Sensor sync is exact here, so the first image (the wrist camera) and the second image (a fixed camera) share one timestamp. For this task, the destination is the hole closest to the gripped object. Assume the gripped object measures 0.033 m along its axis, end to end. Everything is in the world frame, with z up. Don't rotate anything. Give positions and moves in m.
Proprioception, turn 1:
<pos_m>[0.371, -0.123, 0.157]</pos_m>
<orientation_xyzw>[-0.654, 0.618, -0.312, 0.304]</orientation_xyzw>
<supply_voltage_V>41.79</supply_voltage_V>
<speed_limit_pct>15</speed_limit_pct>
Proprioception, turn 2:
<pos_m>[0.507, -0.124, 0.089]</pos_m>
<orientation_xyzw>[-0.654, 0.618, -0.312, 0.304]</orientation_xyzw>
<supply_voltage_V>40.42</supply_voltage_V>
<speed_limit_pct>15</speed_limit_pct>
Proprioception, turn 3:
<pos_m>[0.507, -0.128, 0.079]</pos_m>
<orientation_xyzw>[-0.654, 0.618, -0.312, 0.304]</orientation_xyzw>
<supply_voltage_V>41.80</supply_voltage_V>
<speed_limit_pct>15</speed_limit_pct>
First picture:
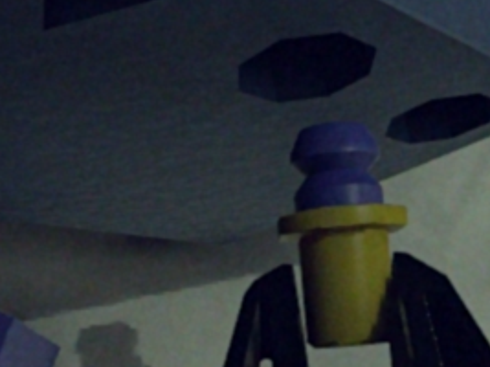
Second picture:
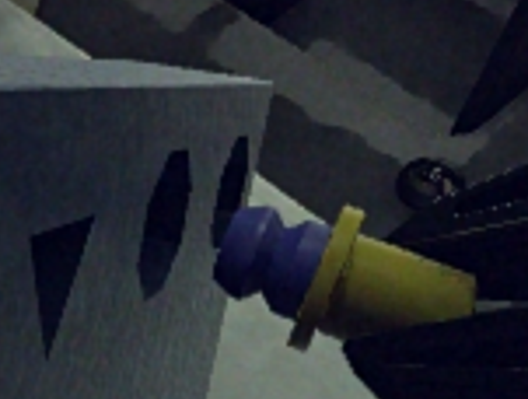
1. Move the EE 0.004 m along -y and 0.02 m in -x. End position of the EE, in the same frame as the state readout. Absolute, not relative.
[0.487, -0.132, 0.079]
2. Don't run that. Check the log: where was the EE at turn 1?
[0.371, -0.123, 0.157]
